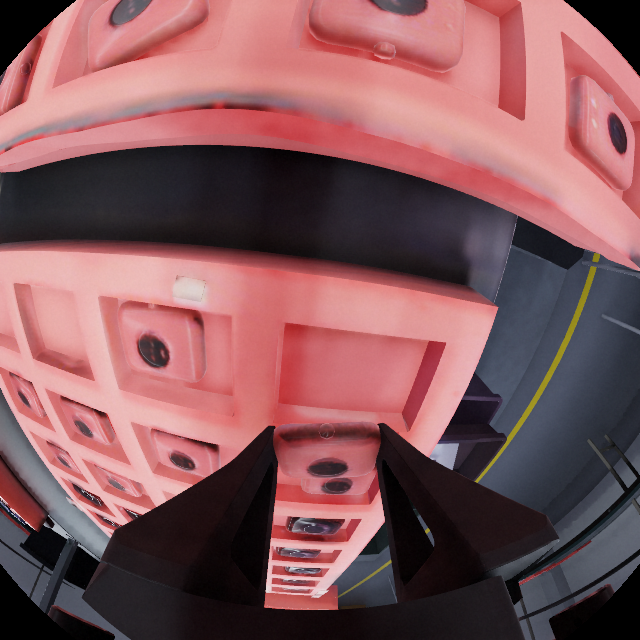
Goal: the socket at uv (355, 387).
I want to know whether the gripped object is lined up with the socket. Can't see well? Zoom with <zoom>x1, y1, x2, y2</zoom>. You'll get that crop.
<zoom>130, 270, 480, 620</zoom>
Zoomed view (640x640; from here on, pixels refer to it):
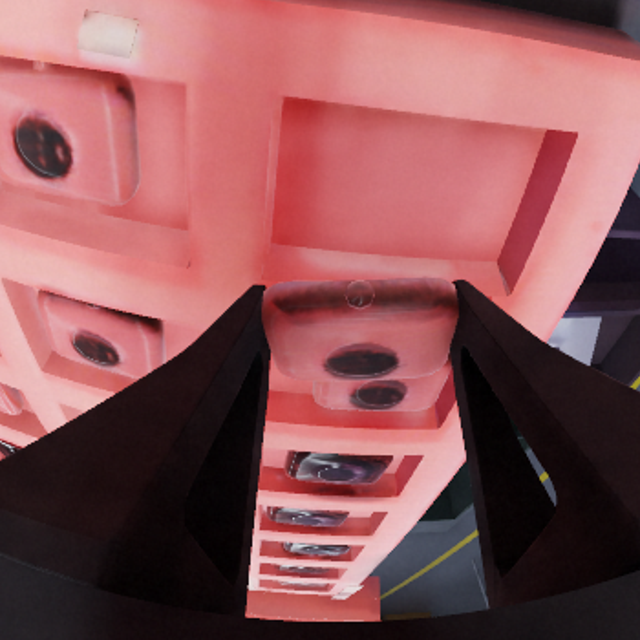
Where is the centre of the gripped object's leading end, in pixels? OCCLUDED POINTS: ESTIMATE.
(359, 320)
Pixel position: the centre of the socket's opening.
(412, 215)
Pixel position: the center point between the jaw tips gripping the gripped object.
(359, 305)
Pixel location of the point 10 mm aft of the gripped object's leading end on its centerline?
(361, 358)
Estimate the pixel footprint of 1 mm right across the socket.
4.8
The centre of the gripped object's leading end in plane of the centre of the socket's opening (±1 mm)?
No
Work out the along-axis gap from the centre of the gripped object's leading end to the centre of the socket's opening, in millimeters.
7.5 mm
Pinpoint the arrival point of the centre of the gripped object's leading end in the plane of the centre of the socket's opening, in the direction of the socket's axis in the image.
(358, 296)
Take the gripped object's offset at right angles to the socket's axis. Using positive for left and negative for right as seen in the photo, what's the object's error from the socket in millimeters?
+13.6 mm
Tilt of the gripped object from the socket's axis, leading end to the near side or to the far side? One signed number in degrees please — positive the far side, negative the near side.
-8.7
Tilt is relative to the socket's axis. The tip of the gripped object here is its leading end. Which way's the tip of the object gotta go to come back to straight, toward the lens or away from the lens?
Away
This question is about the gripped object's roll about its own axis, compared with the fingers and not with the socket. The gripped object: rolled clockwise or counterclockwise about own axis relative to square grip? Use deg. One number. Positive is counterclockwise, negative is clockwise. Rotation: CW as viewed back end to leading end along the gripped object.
0.8
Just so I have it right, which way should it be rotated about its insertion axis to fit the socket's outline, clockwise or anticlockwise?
Clockwise
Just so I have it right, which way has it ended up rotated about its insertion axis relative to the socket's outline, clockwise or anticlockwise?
Anticlockwise
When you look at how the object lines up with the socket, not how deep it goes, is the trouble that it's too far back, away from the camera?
Yes
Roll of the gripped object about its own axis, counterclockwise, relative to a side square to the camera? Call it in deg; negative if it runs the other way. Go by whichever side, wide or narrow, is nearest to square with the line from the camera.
-0.4
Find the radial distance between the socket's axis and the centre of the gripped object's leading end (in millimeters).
27.1 mm
